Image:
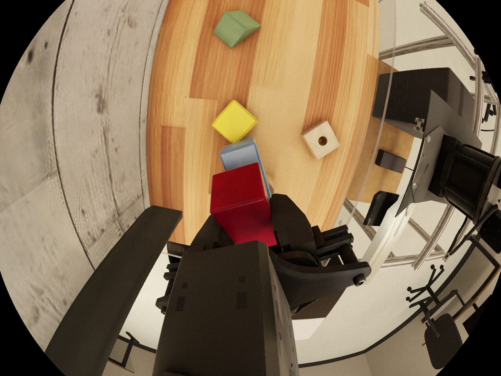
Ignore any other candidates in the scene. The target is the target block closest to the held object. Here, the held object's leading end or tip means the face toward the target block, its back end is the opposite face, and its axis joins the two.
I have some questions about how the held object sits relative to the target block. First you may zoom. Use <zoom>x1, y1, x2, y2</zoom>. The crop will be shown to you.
<zoom>190, 100, 330, 240</zoom>
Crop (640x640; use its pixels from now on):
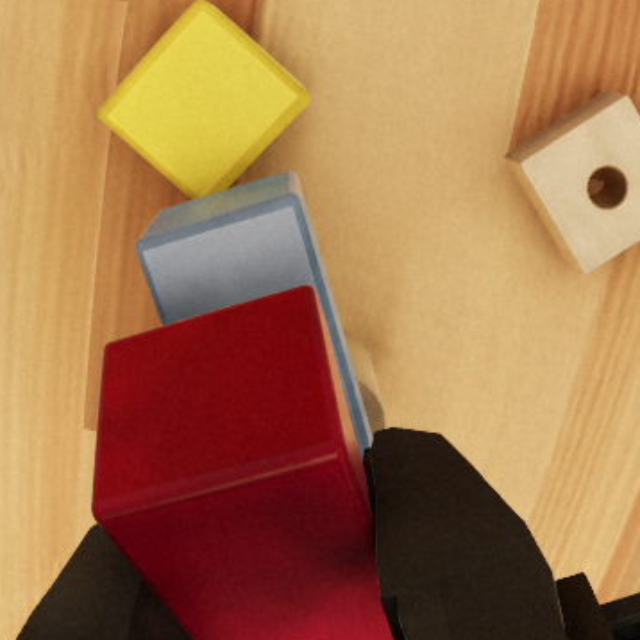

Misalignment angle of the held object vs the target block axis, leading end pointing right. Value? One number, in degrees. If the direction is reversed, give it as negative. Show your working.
Leading end at (268, 449)
20 mm back along its center line: (281, 557)
If it were straight, that would be at (266, 518)
The difference has a component of 17.8 px right
At about 7.32 px/mm, that's 17.8 / 7.32 = 2.4 mm
Its back end leans asin(2.4 / 20) = 7° that way, so its leading end points left
=> -7

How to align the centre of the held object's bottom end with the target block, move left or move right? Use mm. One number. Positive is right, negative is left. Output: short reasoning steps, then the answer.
Leading end at (268, 449), target block at (268, 388)
Gap along the axis ≈ 12.4 mm
Pushed straight on, it lands at (270, 415)
Its miss has a component of 2.7 px right
Scale that way ≈ 5.99 px/mm
Offset = 2.7 / 5.99 = 0.5 mm
=> -0.5

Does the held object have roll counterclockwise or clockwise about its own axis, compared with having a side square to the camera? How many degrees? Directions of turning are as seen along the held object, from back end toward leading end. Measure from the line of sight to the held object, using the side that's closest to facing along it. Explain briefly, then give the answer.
Across its leading end, its midline runs from (180, 472) to (359, 425)
Square to the camera, that would run from (175, 460) to (361, 438)
So it's rolled about 12° counterclockwise
=> Counterclockwise, 12 deg

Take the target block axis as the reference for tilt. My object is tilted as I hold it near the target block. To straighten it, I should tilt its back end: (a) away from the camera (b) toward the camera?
b

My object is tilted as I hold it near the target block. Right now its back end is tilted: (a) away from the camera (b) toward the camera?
a

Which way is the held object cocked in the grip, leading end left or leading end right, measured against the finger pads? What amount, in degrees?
Right, 1 deg

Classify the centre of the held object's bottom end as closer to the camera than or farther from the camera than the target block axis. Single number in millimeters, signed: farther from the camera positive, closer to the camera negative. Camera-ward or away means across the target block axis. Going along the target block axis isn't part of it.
5.0

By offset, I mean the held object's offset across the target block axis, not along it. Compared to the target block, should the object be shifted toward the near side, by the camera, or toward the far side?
Toward the near side, 5.0 mm.
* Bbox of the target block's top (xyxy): [129, 192, 390, 551]
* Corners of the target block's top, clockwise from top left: (129, 243), (298, 192), (390, 514), (244, 551)
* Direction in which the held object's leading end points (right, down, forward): [-0.10, -0.72, 0.69]
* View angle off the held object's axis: 50 deg
